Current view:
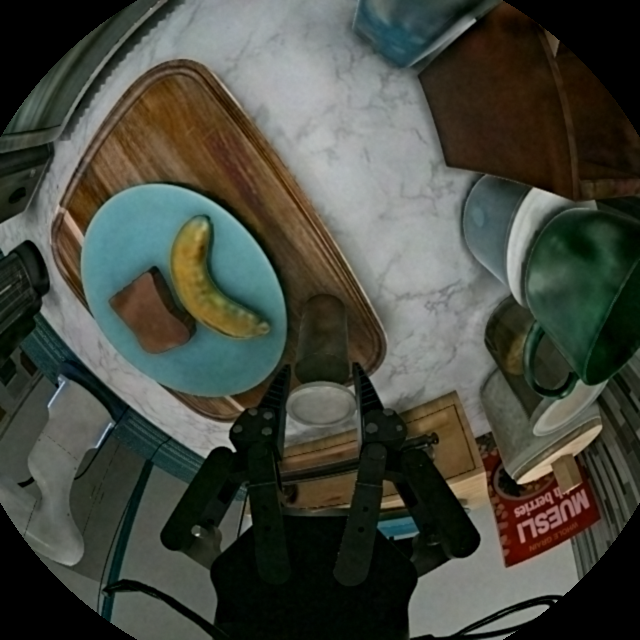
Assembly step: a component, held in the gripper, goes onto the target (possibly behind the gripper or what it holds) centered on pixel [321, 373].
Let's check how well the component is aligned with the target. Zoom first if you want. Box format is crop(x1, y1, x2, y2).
crop(230, 320, 360, 450)
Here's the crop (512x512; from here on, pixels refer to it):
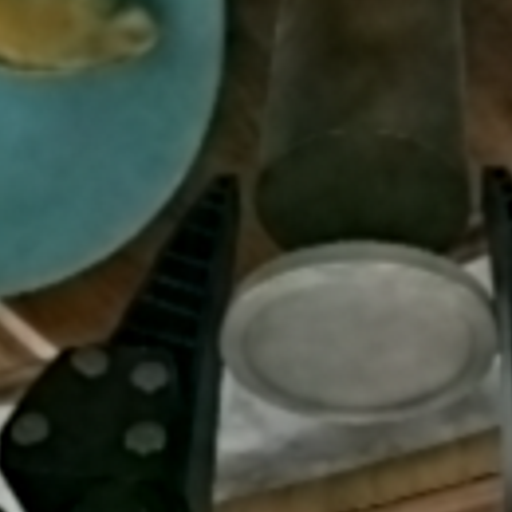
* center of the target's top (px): [362, 210]
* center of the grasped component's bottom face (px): [360, 328]
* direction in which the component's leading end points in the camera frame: [0.01, -0.58, 0.82]
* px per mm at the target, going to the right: 5.7
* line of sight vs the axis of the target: 47 degrees
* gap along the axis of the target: 29 mm
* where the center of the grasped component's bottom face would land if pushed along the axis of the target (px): [365, 193]
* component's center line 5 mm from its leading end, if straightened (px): [359, 354]
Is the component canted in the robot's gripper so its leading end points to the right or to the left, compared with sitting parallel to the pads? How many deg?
Unclear from this view: probably between 8 degrees left and 21 degrees right. I'd look again from closer, or from another side.
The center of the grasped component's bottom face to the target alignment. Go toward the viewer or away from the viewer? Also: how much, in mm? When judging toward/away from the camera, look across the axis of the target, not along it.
away, 5 mm
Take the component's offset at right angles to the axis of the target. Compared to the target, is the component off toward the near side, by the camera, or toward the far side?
Toward the near side, 5 mm.
